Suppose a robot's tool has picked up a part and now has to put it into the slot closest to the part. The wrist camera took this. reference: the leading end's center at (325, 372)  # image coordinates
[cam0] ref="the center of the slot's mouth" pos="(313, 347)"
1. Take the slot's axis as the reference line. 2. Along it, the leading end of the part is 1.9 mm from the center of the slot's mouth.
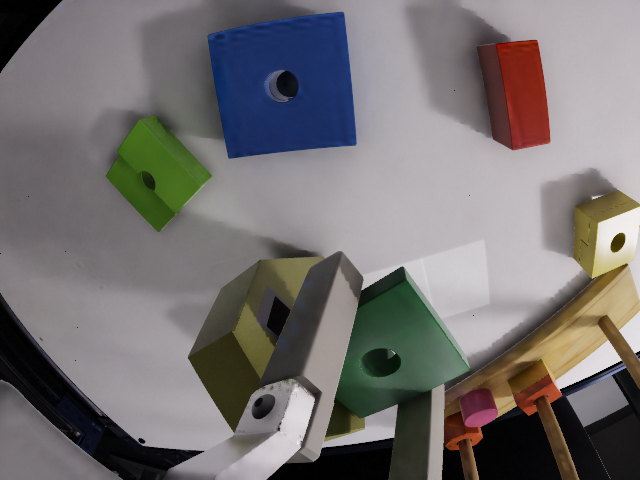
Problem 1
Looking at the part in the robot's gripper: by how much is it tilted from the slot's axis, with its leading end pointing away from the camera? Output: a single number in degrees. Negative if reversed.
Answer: -1.4
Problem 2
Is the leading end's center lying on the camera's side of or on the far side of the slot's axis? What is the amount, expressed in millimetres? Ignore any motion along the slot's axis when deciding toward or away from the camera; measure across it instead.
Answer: camera's side, 3 mm
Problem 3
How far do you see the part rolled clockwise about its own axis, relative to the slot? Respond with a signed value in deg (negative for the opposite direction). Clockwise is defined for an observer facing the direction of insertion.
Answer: 4.9
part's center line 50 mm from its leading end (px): (418, 326)
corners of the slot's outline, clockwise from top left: (275, 295), (350, 363), (350, 393), (266, 326)
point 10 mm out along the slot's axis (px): (329, 339)
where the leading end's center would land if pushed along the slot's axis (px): (322, 374)
